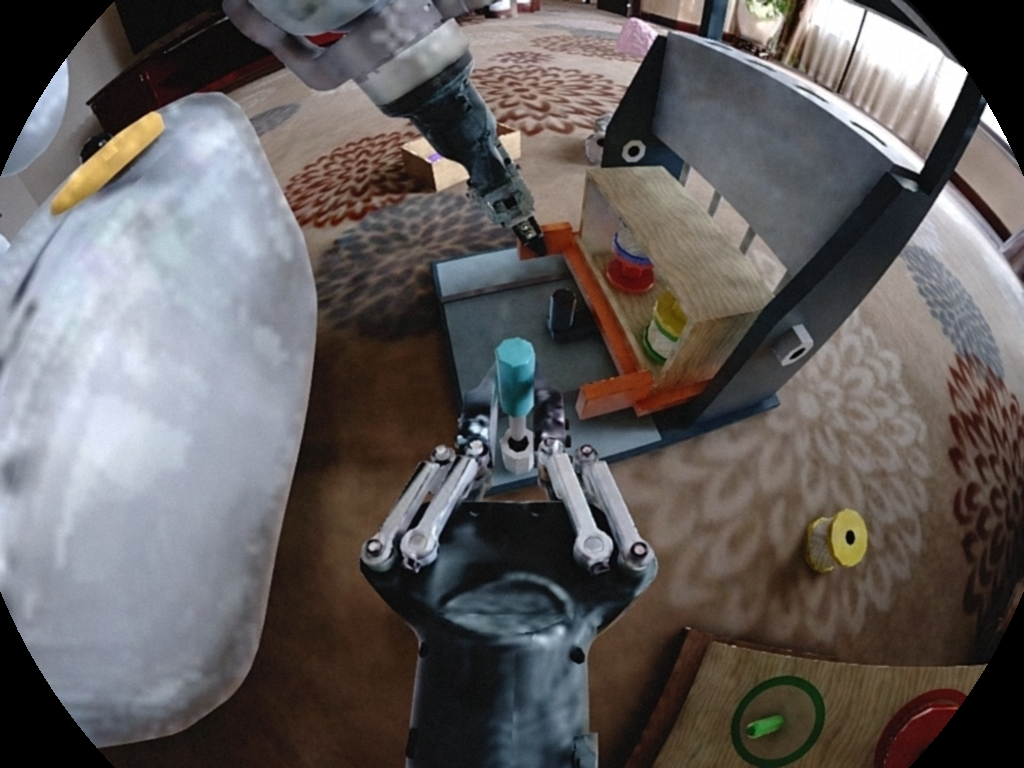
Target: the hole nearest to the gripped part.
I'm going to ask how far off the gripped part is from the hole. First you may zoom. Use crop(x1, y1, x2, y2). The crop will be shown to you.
crop(460, 380, 560, 480)
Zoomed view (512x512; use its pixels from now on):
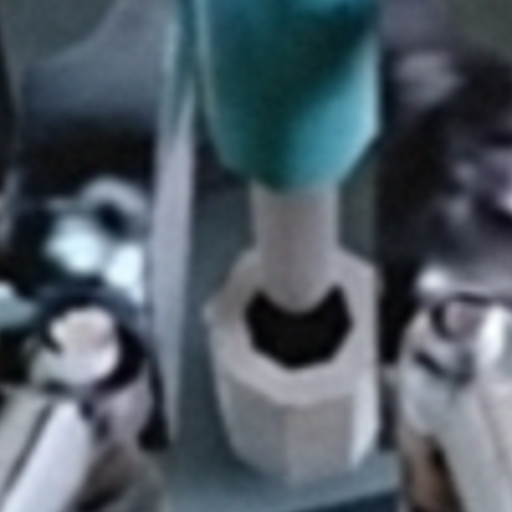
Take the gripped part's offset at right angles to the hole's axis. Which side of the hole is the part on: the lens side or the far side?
the far side
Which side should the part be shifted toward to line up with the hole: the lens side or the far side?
the lens side
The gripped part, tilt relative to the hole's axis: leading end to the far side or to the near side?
near side
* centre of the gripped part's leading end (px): (297, 296)
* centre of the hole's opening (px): (298, 319)
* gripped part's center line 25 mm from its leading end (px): (293, 196)
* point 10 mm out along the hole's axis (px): (297, 291)
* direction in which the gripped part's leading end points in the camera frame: [0.03, 0.58, 0.81]
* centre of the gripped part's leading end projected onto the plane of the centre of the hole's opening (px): (297, 300)
